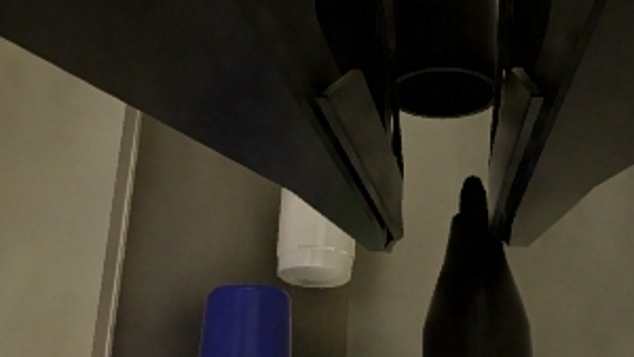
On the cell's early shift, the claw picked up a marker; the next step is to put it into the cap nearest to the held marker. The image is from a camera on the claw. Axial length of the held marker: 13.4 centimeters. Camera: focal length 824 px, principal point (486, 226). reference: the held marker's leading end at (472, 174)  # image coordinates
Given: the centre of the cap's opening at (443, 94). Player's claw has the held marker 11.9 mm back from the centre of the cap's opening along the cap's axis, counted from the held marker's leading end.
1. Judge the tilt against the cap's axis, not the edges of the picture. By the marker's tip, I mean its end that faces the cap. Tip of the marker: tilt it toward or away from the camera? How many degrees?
Toward, 6.8°

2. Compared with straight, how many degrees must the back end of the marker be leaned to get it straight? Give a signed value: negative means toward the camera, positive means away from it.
+6.8°

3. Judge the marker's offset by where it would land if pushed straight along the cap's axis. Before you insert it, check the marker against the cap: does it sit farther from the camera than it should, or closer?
Farther

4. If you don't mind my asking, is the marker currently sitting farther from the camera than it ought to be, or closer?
farther
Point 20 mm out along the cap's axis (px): (444, 219)
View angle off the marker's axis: 61.6°
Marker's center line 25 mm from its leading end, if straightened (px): (475, 339)
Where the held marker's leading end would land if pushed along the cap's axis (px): (471, 103)
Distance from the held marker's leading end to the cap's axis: 5.2 mm
